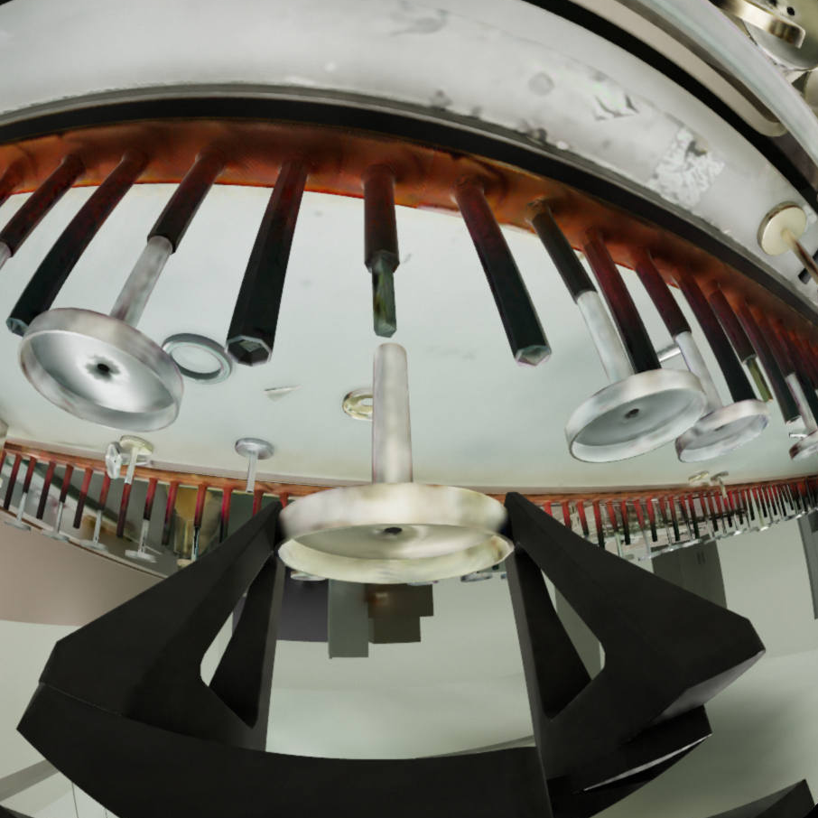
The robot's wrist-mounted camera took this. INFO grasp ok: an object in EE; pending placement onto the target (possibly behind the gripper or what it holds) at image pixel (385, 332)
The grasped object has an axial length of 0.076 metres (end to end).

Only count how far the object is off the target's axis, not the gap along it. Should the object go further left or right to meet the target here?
left
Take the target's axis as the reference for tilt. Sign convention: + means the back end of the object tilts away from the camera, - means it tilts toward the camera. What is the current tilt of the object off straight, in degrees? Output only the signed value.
-6
